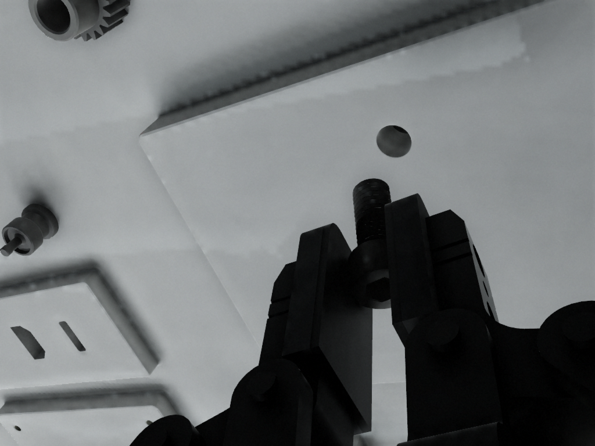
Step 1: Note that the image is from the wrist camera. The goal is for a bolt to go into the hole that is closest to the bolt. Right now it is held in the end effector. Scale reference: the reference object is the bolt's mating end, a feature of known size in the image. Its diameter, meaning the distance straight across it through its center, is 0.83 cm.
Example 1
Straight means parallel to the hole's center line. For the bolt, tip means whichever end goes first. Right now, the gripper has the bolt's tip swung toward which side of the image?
Left

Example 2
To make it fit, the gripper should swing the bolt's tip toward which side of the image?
Right

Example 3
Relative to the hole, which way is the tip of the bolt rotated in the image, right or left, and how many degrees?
Left, 23 degrees

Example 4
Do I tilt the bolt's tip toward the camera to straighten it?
No.

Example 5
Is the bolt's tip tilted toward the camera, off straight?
Yes.

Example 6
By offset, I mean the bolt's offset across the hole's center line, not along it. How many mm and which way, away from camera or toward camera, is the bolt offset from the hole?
2.5 mm toward the camera.

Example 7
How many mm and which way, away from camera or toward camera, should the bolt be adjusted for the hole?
2.5 mm away from the camera.
